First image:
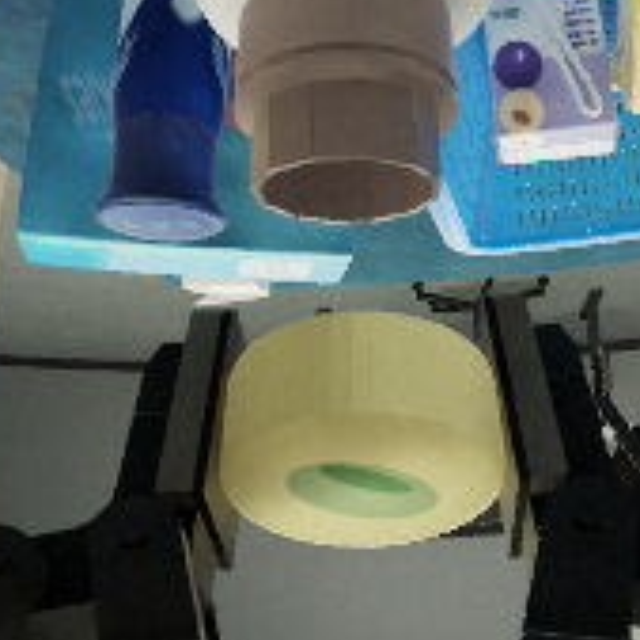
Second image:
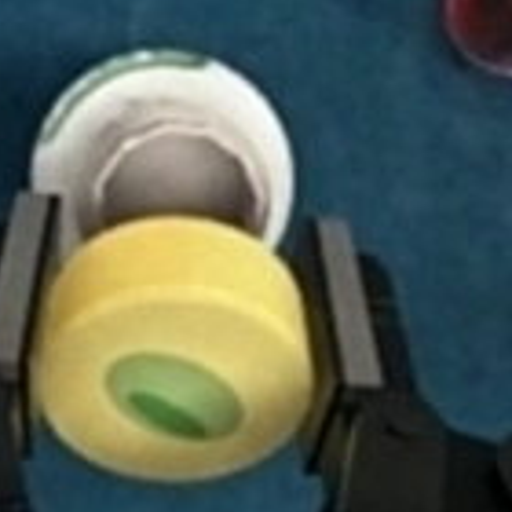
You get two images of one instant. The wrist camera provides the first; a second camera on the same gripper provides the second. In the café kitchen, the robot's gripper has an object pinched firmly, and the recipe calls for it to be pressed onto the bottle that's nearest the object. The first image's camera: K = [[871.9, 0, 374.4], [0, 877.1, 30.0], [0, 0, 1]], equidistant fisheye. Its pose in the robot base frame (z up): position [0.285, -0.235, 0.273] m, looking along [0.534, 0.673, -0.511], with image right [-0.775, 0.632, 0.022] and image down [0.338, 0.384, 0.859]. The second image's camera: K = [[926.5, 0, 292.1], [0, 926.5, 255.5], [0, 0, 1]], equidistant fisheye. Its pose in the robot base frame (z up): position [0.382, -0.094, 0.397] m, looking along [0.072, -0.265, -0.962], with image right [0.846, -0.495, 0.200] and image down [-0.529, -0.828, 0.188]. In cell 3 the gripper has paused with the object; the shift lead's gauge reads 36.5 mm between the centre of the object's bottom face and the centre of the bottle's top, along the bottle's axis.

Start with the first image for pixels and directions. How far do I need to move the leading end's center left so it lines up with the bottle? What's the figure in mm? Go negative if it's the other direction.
1.8

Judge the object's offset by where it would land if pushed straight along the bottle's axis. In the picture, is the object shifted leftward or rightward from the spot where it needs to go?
It's shifted rightward.

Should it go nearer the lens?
No

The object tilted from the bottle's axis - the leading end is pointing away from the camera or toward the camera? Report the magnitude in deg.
away, 27°

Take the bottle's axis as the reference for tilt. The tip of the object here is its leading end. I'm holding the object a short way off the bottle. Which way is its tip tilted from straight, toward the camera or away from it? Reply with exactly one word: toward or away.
away

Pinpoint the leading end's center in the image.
(361, 389)

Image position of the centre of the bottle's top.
(347, 193)

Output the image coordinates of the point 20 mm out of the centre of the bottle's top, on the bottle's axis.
(348, 303)

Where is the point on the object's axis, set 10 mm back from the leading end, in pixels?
(362, 445)

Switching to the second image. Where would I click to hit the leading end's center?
(174, 316)

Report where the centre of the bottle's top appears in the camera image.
(178, 211)

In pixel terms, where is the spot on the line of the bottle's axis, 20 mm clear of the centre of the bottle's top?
(187, 228)

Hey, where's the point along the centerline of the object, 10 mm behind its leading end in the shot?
(174, 360)

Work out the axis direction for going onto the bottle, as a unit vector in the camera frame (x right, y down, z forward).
[-0.20, -0.19, 0.96]

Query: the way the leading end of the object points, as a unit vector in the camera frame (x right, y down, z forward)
[-0.10, -0.61, 0.78]

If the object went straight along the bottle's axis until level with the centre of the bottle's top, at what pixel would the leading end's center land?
(160, 269)

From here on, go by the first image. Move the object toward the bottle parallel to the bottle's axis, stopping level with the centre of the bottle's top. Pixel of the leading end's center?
(357, 168)

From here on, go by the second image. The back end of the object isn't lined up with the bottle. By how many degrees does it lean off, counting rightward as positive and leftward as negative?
-5°
